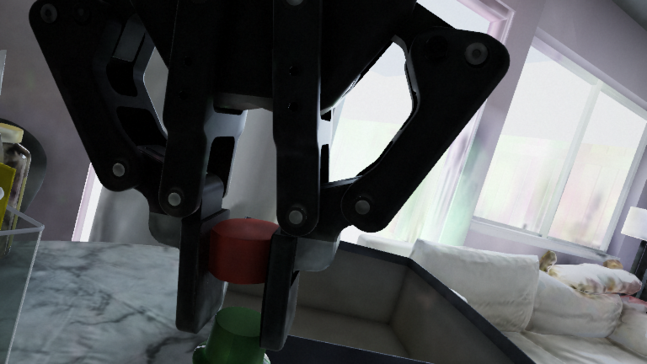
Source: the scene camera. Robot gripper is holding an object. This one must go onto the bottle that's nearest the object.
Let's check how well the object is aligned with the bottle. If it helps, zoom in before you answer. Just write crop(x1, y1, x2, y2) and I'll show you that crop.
crop(120, 154, 330, 364)
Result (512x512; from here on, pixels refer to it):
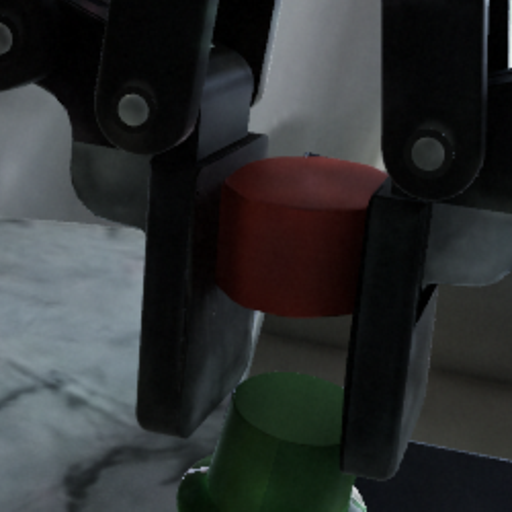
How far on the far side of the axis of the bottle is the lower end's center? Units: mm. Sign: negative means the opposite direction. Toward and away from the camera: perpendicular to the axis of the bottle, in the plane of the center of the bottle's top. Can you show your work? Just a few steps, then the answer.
Lower end at [305, 280], bottle at [302, 406]
Gap along the axis ≈ 20.6 mm
Pushed straight on, it lands at [265, 418]
Its miss has a component of 20.5 px closer to the camera
Scale that way ≈ 3.62 px/mm
Offset = 20.5 / 3.62 = 5.7 mm
Answer: -5.7
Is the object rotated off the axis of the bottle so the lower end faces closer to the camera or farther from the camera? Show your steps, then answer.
Lower end at [305, 280]
10 mm back along its center line: [311, 210]
If it were straight, that would be at [325, 211]
The difference has a component of 1.6 px closer to the camera
At about 2.15 px/mm, that's 1.6 / 2.15 = 0.7 mm
Its back end leans asin(0.7 / 10) = 4° that way, so its lower end points farther from the camera
Answer: farther
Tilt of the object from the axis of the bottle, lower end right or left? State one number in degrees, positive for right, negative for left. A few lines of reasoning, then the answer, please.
Lower end at [305, 280]
10 mm back along its center line: [311, 210]
If it were straight, that would be at [325, 211]
The difference has a component of 13.5 px left
At about 7.42 px/mm, that's 13.5 / 7.42 = 1.8 mm
Its back end leans asin(1.8 / 10) = 10° that way, so its lower end points right
Answer: 10
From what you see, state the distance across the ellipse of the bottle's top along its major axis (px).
139 px
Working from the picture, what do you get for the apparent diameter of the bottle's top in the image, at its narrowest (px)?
70 px
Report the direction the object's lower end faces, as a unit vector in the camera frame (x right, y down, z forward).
[-0.11, 0.98, 0.18]
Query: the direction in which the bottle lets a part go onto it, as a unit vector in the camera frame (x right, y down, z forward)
[-0.29, 0.95, 0.08]
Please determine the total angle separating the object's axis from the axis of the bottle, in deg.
11°
